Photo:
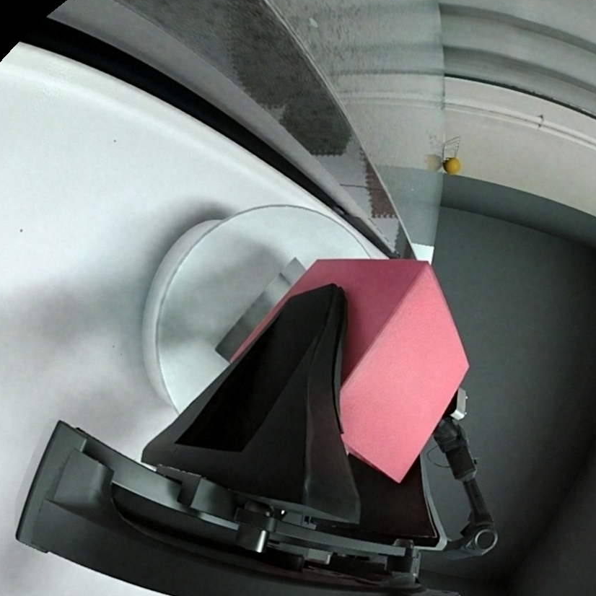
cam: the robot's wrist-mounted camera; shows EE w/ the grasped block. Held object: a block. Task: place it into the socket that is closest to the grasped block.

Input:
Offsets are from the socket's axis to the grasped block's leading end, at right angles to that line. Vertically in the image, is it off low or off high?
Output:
Low
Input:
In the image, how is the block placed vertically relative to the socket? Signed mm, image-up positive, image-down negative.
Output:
-1.1 mm
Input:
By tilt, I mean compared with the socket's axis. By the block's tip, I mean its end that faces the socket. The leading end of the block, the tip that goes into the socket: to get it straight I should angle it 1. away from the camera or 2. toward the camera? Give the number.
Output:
1
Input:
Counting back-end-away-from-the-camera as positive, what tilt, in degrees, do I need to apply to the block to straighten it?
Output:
-4 degrees
